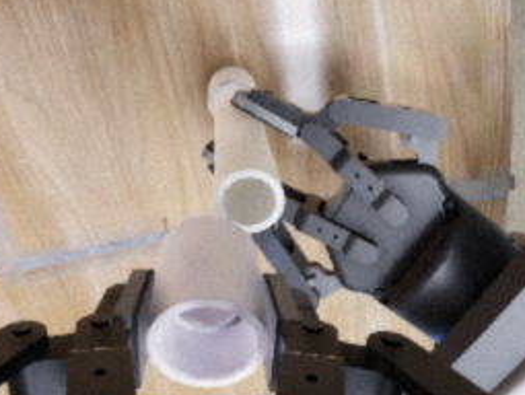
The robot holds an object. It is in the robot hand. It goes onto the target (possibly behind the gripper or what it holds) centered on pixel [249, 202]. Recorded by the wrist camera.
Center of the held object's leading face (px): x=208, y=258
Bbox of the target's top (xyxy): [214, 170, 284, 232]
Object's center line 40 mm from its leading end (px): x=207, y=338
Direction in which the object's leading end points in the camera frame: [0.02, -0.60, 0.80]
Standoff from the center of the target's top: 0.0253 m
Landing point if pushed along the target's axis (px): x=208, y=223
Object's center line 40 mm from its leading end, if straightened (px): x=206, y=336

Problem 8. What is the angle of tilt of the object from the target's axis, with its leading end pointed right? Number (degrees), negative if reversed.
0

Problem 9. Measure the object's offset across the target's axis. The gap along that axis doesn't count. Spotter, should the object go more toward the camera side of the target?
Yes

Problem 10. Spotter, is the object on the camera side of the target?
No
